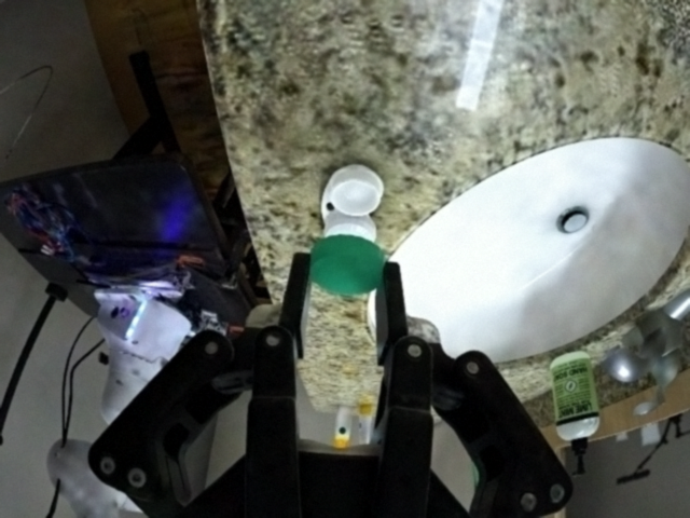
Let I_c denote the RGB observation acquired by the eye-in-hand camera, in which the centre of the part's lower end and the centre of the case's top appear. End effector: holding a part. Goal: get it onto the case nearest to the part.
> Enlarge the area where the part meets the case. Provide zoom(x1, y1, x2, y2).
zoom(250, 100, 450, 300)
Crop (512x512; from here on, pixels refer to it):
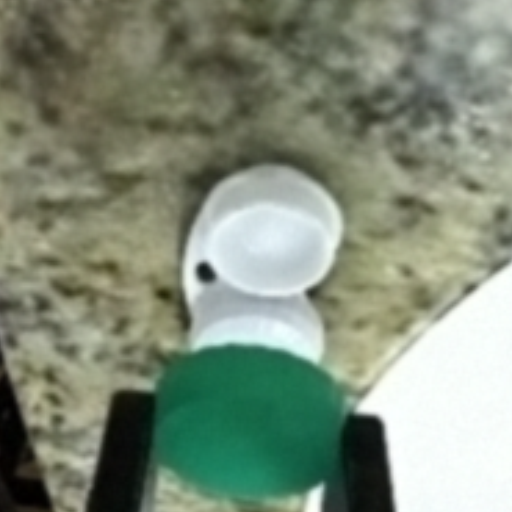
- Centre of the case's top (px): (268, 251)
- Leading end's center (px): (251, 407)
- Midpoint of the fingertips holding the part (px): (245, 440)
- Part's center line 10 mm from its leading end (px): (244, 459)
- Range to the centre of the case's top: 16.7 cm
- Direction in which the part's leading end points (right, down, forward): [0.11, -0.80, 0.59]
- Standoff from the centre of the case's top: 45.8 mm
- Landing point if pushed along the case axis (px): (271, 220)
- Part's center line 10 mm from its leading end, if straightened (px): (245, 459)
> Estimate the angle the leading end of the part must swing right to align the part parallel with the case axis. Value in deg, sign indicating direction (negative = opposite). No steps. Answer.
-1.0
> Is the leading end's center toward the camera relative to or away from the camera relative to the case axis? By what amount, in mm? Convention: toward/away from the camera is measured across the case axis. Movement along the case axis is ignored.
Toward, 8.3 mm
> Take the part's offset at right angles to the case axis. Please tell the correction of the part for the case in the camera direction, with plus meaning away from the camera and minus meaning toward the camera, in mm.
+8.3 mm
